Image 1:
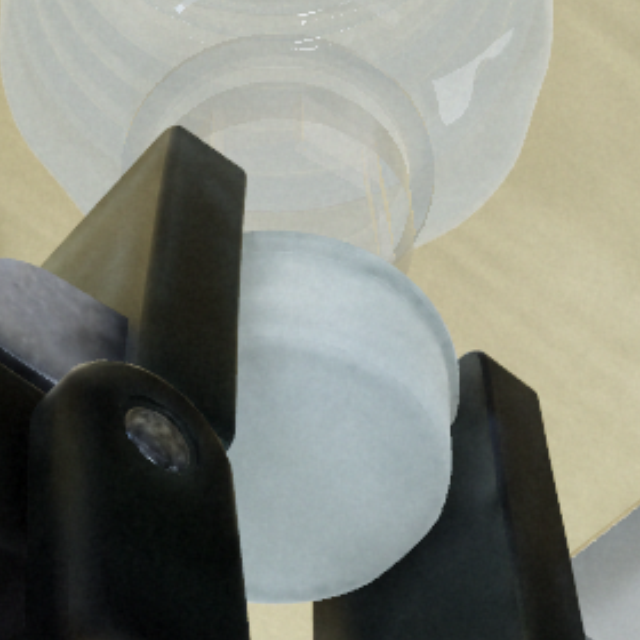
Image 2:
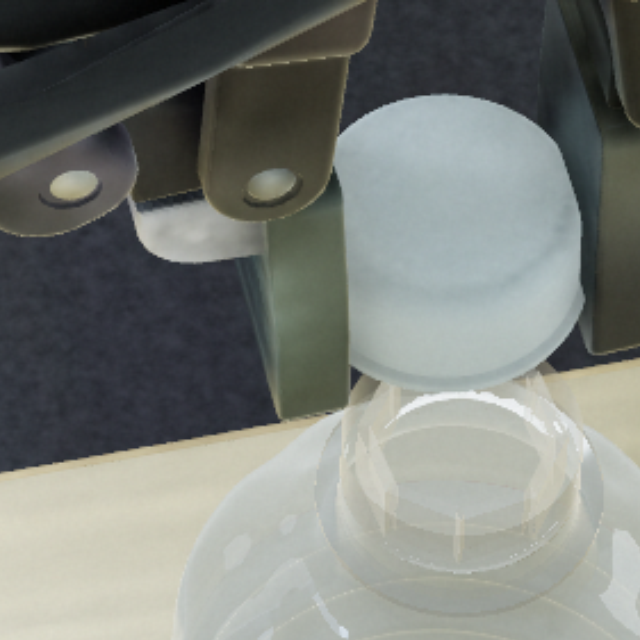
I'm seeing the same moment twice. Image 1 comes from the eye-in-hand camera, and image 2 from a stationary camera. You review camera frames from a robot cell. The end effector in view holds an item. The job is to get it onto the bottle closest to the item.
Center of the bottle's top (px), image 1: (278, 241)
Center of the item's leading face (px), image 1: (276, 383)
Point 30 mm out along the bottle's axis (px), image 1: (281, 441)
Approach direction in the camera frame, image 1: [-0.03, -0.57, 0.82]
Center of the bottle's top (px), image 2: (462, 430)
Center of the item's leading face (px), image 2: (443, 270)
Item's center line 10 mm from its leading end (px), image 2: (444, 213)
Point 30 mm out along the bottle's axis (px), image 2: (472, 262)
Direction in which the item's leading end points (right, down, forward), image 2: [0.01, 0.48, 0.88]
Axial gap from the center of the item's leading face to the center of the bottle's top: 2.64 cm
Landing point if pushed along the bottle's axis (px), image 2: (436, 418)
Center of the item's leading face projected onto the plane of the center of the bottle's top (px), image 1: (274, 212)
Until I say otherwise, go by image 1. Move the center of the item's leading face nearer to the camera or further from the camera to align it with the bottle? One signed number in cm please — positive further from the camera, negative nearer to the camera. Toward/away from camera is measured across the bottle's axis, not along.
0.31
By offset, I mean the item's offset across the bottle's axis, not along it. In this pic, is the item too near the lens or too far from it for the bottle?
Too near
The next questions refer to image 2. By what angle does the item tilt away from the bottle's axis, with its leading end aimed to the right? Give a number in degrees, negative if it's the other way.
1
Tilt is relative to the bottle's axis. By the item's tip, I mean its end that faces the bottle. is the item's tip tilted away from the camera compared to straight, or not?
yes
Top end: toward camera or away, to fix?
away
